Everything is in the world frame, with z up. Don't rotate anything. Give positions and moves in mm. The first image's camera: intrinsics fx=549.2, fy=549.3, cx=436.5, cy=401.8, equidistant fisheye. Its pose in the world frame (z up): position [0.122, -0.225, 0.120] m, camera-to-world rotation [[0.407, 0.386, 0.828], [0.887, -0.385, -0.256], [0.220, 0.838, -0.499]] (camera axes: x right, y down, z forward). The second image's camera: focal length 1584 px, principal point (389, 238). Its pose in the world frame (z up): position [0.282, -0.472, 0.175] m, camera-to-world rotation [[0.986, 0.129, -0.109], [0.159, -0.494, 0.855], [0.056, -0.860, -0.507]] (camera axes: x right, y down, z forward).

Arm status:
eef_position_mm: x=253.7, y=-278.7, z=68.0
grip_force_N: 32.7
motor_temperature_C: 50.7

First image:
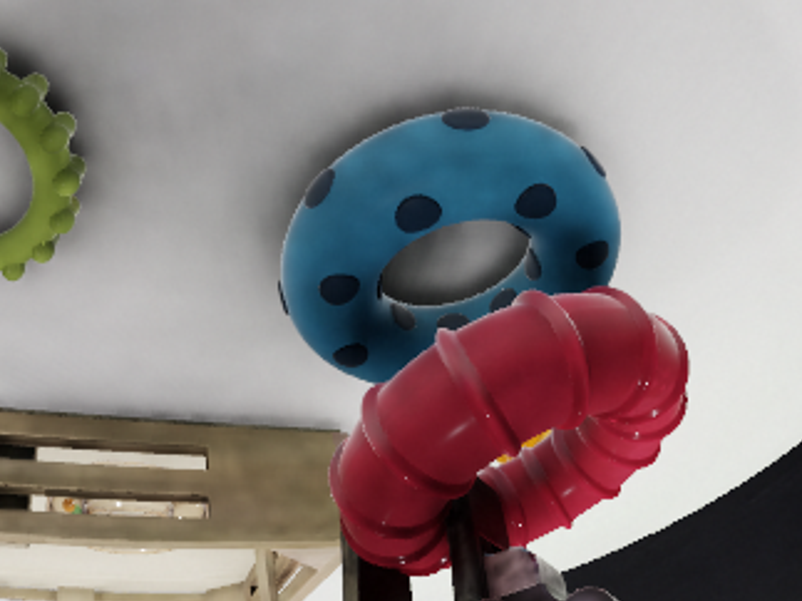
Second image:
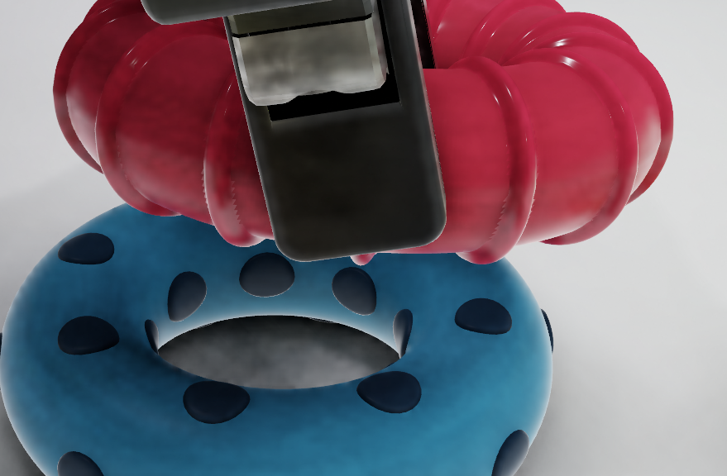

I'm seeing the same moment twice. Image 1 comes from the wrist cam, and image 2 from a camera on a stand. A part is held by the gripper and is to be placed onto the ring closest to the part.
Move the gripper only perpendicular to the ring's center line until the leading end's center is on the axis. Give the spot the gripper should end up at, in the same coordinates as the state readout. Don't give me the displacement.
x=240.2, y=-274.1, z=68.0

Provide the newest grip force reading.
32.7 N
